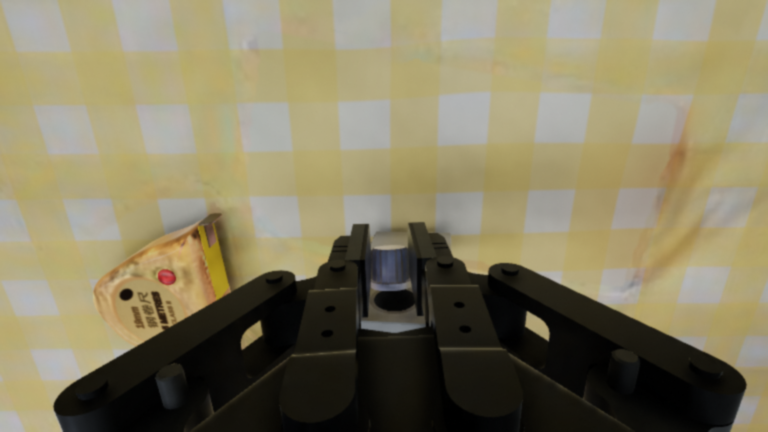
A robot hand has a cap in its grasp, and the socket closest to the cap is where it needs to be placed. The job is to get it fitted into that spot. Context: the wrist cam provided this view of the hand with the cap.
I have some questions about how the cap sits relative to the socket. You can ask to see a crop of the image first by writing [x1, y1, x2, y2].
[330, 210, 450, 330]
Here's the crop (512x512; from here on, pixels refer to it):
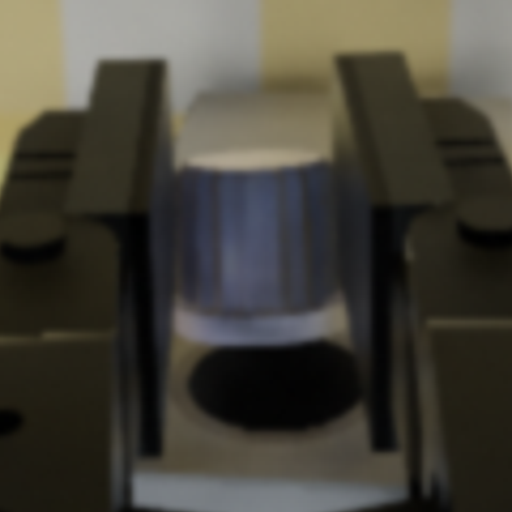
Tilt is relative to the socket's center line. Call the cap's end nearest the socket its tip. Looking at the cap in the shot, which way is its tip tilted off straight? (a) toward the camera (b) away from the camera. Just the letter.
a
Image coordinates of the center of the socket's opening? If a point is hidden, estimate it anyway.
(277, 380)
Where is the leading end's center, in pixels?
(260, 324)
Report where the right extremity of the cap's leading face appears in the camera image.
(347, 321)
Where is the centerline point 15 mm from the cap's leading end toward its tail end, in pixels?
(254, 172)
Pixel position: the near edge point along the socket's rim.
(280, 431)
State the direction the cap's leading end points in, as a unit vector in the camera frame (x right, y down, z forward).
[0.04, 1.00, 0.05]
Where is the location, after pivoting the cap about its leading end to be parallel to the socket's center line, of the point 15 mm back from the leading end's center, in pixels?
(255, 186)
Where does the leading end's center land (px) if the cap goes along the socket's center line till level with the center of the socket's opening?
(262, 381)
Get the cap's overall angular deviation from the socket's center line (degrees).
17°
